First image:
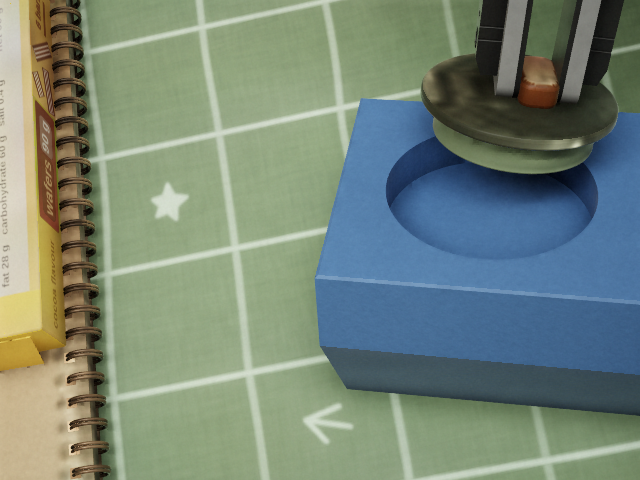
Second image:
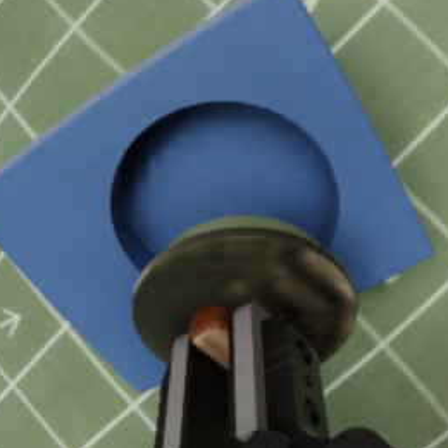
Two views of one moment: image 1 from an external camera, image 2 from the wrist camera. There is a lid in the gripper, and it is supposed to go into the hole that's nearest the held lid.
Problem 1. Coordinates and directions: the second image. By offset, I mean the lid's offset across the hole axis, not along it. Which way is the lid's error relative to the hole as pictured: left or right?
Right
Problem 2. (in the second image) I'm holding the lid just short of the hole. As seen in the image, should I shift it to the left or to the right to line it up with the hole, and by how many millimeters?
To the left, 5.6 mm
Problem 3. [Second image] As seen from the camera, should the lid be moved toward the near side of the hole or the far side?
near
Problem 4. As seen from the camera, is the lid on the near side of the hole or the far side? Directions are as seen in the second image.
far
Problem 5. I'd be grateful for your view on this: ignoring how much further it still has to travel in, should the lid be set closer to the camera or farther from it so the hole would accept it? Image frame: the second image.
closer
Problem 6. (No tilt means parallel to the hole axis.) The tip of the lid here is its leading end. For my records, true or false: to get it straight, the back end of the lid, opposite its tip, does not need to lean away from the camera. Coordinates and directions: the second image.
True
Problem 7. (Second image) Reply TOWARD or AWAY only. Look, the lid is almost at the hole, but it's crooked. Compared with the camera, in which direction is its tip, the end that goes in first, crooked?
TOWARD
